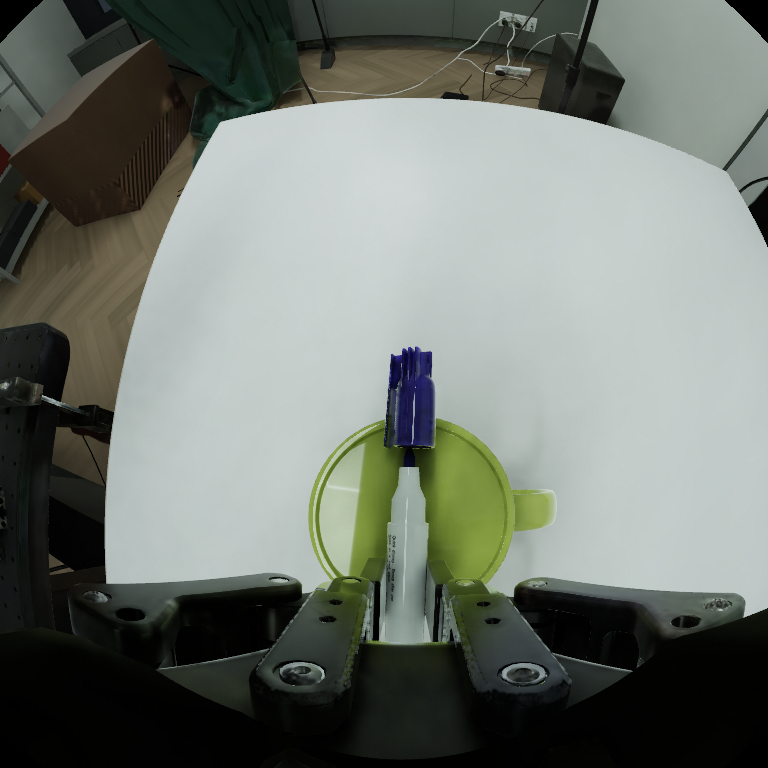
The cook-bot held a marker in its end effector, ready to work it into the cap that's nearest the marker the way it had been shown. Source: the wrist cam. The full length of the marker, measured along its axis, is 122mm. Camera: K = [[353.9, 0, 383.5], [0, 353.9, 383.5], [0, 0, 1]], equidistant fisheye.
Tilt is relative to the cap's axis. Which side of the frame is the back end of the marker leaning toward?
Right
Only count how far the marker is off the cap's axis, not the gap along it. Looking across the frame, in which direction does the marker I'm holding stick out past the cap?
To the left.
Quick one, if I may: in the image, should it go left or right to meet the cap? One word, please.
right
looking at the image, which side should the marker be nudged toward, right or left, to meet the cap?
right
